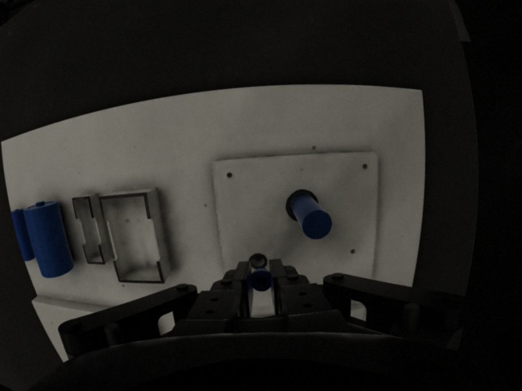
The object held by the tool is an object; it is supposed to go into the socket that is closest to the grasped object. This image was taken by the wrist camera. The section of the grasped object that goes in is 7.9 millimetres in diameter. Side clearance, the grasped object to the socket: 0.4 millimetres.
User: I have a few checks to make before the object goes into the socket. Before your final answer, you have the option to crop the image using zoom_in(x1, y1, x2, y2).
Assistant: zoom_in(200, 230, 300, 330)
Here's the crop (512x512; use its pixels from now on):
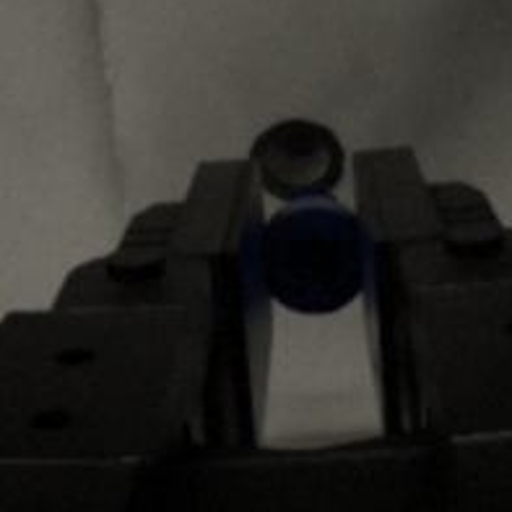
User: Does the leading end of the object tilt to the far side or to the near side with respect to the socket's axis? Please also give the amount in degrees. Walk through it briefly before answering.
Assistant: Leading end at (313, 216)
20 mm back along its center line: (314, 248)
If it were straight, that would be at (317, 298)
The difference has a component of 45.8 px to the near side
At about 7.24 px/mm, that's 45.8 / 7.24 = 6.3 mm
Its rear end leans asin(6.3 / 20) = 18° that way, so its leading end points to the far side
=> far side, 18°
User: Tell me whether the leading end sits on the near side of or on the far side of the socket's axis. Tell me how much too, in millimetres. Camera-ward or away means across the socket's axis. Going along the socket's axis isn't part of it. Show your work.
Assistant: Leading end at (313, 216), socket at (297, 161)
Gap along the axis ≈ 9.8 mm
Pushed straight in, it lands at (312, 182)
Its miss has a component of 22.1 px to the far side
Scale that way ≈ 6.47 px/mm
Offset = 22.1 / 6.47 = 3.4 mm
=> far side, 3.4 mm
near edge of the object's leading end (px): (312, 186)
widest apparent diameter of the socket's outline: 64 px
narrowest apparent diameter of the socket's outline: 57 px
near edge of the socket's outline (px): (296, 132)
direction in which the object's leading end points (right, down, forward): [0.00, 0.12, 0.99]
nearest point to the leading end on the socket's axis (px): (298, 194)
